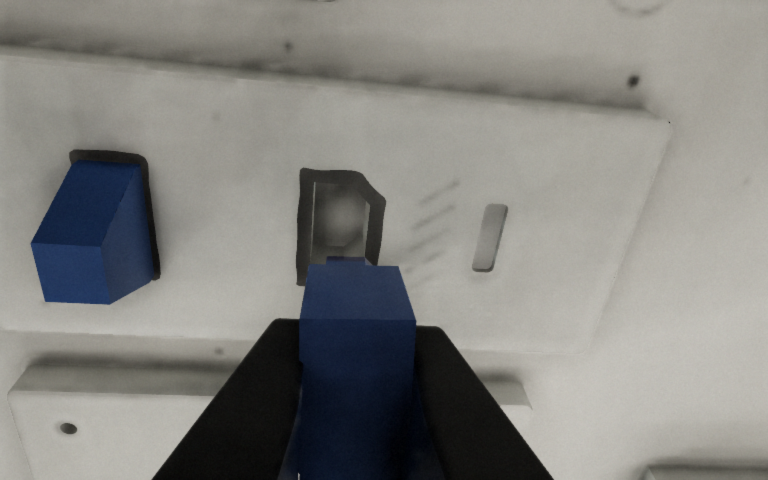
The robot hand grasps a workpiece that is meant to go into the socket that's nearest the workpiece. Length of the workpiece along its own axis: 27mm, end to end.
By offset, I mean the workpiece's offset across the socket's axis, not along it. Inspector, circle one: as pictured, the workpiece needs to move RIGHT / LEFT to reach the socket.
Left
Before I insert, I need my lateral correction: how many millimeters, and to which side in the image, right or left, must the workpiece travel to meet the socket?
1.8 mm, left
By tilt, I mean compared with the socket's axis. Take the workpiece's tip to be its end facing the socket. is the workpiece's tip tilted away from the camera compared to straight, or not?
yes
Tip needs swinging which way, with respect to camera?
Toward the camera.
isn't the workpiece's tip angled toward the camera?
no
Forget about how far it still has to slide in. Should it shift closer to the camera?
Yes
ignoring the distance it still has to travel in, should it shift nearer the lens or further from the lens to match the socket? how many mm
nearer the lens, 5.6 mm
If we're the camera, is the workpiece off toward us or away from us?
away from us
